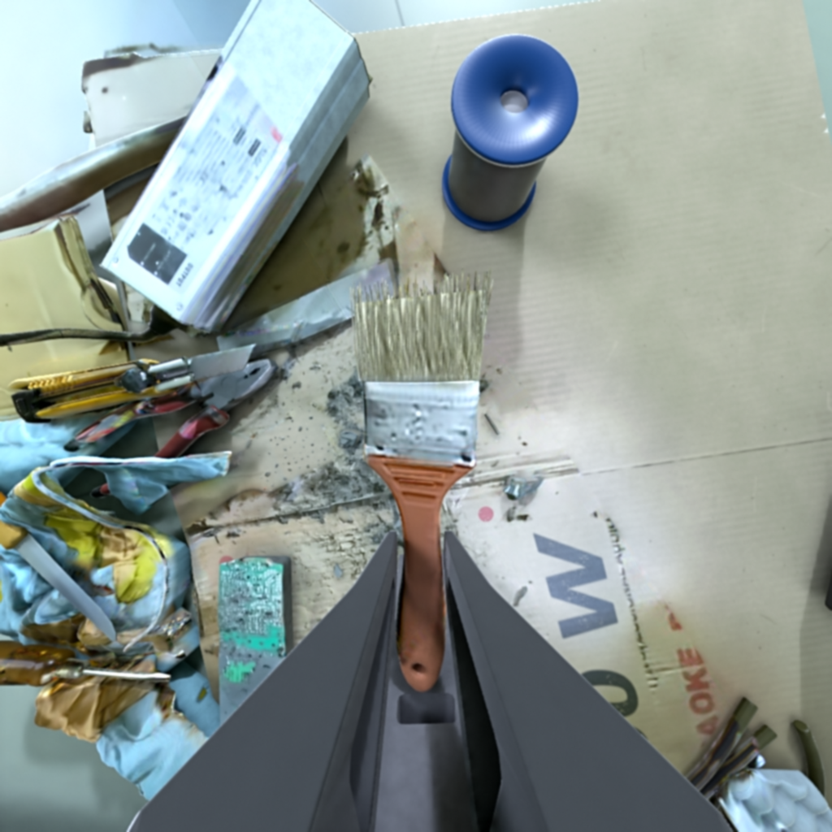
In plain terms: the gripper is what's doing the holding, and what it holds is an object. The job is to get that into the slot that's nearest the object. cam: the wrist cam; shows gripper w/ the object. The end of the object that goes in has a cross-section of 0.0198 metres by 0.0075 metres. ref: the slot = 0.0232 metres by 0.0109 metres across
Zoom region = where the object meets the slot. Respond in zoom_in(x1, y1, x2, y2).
zoom_in(220, 480, 560, 820)
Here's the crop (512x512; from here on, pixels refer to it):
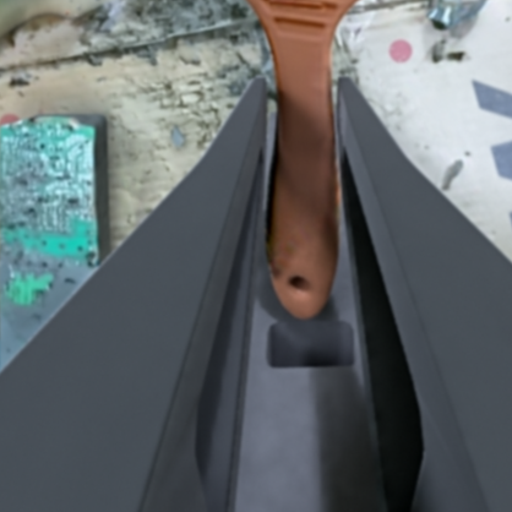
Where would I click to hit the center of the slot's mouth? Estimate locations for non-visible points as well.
(310, 343)
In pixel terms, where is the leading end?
(302, 306)
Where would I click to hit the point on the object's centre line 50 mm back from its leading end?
(301, 146)
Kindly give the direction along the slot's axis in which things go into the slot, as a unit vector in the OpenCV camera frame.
[0.02, 1.00, 0.01]
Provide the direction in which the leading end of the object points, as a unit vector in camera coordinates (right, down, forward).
[0.01, 0.98, 0.17]
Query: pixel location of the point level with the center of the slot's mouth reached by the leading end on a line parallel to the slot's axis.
(303, 322)
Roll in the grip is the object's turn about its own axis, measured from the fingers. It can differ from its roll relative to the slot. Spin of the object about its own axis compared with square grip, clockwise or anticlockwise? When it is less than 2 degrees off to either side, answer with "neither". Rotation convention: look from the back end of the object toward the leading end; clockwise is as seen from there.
clockwise
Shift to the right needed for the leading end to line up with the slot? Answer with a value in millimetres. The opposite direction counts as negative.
2.0
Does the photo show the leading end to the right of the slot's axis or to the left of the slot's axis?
left
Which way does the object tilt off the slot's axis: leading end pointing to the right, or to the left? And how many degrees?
left, 1 degree
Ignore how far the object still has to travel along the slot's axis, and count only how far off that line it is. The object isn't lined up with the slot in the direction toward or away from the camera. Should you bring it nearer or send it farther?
Nearer
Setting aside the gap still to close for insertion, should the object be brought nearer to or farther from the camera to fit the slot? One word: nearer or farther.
nearer
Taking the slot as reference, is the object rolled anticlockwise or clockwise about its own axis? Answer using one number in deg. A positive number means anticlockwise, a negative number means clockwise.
-13
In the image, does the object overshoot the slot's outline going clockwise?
Yes.
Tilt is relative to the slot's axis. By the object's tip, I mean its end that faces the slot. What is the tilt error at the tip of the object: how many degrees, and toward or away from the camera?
10° away from the camera
